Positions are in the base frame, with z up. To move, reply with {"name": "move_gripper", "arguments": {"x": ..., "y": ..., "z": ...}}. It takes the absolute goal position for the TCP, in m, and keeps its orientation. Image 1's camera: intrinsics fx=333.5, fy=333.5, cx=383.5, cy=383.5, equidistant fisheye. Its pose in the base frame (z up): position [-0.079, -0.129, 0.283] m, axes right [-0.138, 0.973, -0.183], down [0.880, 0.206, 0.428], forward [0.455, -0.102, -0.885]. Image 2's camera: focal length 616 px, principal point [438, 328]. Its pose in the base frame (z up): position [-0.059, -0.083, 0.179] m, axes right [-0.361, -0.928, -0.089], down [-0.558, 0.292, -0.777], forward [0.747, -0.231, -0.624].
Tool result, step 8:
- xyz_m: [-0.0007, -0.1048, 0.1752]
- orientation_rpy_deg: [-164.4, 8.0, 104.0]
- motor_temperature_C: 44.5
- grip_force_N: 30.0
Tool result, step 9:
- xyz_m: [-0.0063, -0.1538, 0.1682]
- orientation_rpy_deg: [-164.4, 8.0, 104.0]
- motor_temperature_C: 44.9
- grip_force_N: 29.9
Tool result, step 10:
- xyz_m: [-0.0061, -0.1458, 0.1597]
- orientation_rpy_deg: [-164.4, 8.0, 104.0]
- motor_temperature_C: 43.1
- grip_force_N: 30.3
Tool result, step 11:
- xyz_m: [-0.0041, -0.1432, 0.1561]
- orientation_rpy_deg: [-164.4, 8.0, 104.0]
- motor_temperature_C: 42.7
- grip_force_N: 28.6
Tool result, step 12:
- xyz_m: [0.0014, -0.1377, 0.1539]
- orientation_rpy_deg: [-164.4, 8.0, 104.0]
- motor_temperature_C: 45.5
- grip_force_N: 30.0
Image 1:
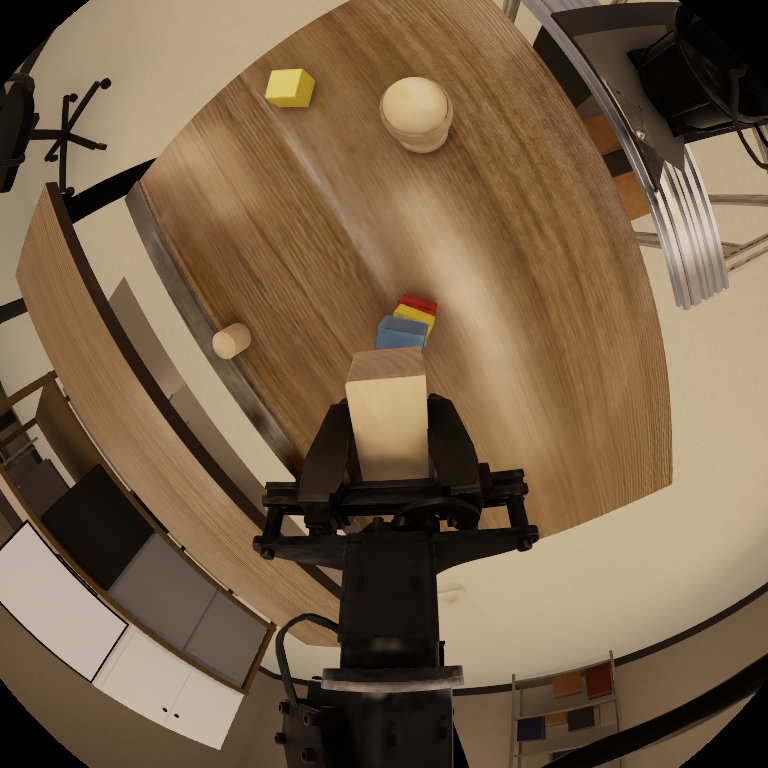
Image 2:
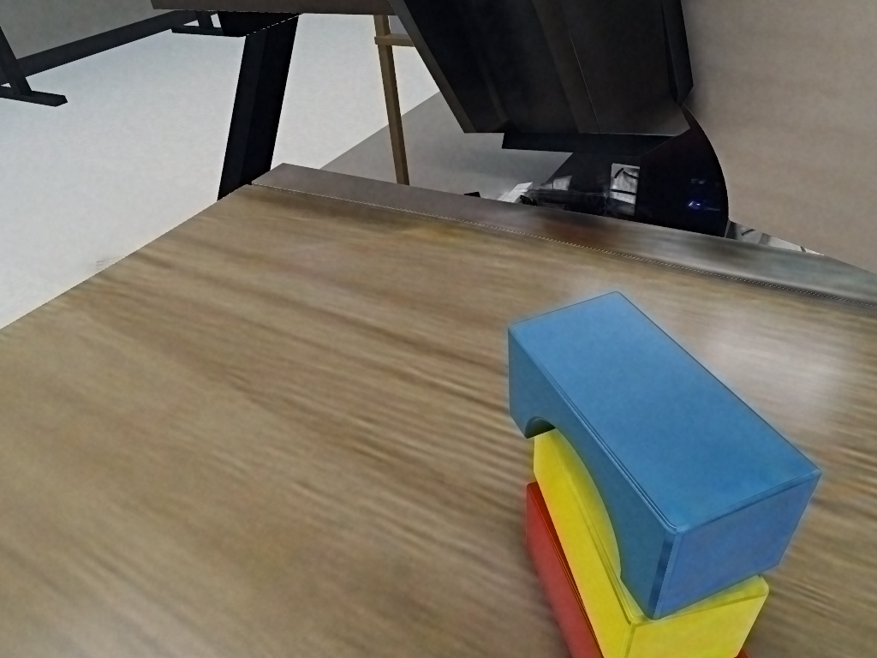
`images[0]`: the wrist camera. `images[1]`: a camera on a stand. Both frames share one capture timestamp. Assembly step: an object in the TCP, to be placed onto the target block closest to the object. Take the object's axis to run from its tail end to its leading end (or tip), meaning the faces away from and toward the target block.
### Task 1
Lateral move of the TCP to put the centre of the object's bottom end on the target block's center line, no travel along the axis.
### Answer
{"name": "move_gripper", "arguments": {"x": 0.0115, "y": -0.1448, "z": 0.1539}}

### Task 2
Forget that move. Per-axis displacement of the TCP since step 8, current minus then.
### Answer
[0.0021, -0.0329, -0.0213]
